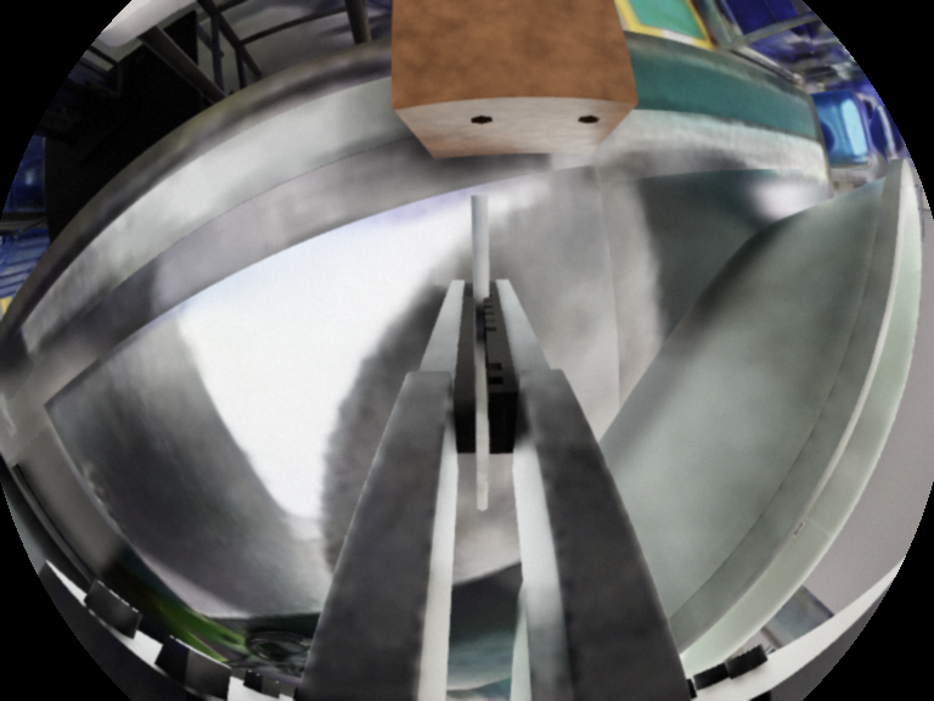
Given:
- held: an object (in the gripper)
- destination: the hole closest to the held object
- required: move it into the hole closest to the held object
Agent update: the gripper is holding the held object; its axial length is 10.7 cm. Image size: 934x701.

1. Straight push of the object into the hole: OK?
Not yet. Swing the object's back end 2 deg right and 10 deg towards the camera, pivoting on its leading end. Shift the object 2 mm right and 2 mm towards the camera. Then push it straight in.
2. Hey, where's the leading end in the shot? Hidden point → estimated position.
x=479, y=195
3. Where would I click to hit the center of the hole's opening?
x=481, y=119
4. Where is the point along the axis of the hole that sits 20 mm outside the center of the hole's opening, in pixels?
x=487, y=200
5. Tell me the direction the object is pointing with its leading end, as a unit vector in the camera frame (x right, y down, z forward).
[-0.03, -0.89, -0.45]
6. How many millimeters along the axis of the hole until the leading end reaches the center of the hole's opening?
18 mm
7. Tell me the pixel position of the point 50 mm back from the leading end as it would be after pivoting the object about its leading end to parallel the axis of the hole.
x=489, y=398
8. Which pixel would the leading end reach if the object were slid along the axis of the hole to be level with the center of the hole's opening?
x=474, y=123
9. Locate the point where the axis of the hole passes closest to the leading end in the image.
x=486, y=193
